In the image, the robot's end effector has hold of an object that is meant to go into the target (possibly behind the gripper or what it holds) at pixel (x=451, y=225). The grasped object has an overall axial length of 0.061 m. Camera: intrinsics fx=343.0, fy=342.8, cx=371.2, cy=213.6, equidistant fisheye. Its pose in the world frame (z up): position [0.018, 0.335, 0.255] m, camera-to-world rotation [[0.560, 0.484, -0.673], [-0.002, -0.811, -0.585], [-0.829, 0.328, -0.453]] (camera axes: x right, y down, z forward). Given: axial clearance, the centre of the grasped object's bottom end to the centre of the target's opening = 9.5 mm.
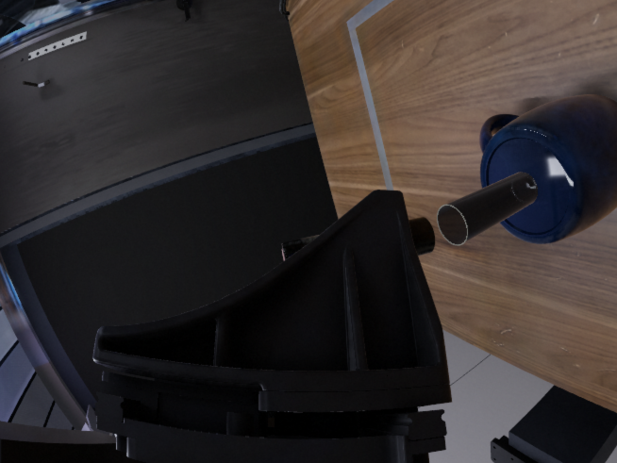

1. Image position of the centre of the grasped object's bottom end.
(426, 234)

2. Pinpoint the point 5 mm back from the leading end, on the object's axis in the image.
(416, 237)

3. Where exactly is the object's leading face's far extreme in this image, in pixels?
(419, 238)

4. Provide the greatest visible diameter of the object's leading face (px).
37 px

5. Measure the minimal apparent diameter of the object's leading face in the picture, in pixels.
16 px

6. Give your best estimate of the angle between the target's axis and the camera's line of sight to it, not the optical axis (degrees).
52 degrees

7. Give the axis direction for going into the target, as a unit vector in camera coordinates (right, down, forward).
[0.83, -0.33, 0.45]

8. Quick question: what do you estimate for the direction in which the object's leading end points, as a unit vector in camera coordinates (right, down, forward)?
[0.93, -0.18, 0.31]

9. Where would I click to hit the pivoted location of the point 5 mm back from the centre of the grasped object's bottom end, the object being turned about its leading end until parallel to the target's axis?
(417, 238)

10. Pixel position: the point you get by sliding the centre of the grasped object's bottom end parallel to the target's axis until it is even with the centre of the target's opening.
(442, 227)

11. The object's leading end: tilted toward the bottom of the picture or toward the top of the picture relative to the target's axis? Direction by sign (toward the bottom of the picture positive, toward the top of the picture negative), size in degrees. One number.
11

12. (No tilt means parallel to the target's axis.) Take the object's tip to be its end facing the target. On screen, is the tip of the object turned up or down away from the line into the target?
down

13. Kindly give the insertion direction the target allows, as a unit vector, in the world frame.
[0.00, 0.00, -1.00]

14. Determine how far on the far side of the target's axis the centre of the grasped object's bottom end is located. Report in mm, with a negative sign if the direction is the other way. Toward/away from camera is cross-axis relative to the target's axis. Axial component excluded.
6.5

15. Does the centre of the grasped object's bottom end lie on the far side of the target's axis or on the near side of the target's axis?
Far side

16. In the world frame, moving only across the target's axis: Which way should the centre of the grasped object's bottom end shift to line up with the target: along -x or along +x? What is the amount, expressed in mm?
+x, 5.1 mm

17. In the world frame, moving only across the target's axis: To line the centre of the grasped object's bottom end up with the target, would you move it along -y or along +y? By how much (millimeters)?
+y, 4.1 mm

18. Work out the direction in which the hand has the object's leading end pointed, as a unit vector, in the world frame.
[0.22, -0.03, -0.97]

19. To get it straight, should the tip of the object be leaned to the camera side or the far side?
Lean it 7° to the far side.
